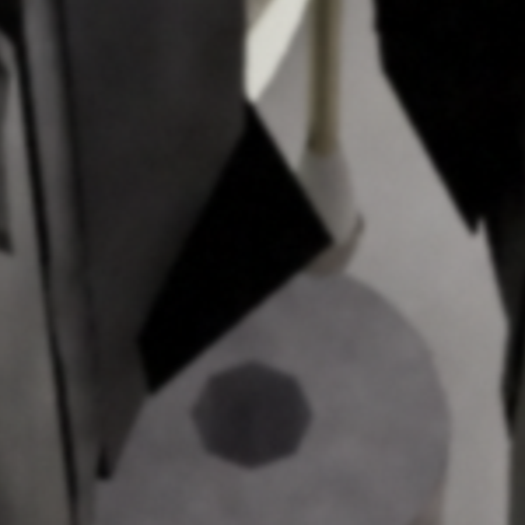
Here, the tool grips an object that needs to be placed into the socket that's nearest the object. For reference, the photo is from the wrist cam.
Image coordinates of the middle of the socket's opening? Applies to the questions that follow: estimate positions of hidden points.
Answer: (251, 414)
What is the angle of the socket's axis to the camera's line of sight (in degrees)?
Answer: 31
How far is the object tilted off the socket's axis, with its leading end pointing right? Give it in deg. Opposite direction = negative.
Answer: 0
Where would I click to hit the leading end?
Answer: (320, 262)
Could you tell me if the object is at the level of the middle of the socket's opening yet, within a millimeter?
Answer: no
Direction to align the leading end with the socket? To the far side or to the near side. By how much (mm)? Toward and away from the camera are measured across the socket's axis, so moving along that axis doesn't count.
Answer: 5 mm to the near side
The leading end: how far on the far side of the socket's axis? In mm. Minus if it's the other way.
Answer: +5
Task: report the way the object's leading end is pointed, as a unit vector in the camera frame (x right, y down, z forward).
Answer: [0.01, 0.72, 0.70]
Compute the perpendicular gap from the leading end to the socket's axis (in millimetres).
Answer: 7
